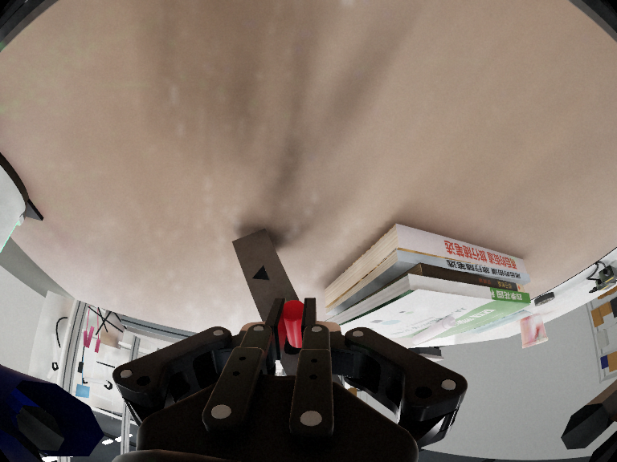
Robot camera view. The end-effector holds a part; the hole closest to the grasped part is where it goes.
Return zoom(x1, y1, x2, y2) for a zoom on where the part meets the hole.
zoom(250, 290, 350, 390)
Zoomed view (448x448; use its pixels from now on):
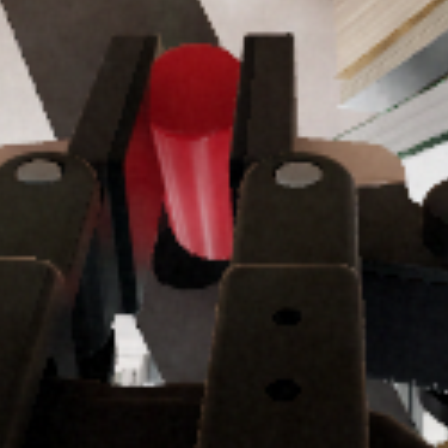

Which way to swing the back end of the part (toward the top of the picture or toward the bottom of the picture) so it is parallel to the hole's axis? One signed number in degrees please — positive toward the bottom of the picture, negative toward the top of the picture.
15.9

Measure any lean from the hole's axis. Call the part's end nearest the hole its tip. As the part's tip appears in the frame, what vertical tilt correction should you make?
Tip tilted up

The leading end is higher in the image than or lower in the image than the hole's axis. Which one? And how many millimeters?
higher, 2 mm

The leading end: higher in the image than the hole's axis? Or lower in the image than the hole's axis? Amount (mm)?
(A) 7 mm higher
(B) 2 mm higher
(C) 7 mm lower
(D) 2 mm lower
B

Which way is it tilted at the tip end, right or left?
right

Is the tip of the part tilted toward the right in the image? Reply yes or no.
yes
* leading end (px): (220, 220)
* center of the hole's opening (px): (189, 237)
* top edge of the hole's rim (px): (190, 184)
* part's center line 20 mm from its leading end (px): (208, 160)
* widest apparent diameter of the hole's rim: 110 px
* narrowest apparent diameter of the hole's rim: 103 px
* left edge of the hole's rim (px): (134, 236)
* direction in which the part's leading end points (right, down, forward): [0.05, 0.76, 0.65]

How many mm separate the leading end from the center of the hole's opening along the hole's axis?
Hard to tell when looking along the axis: probably 0 to 13 mm. A side view would help.
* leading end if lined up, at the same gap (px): (187, 233)
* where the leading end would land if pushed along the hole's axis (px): (221, 224)
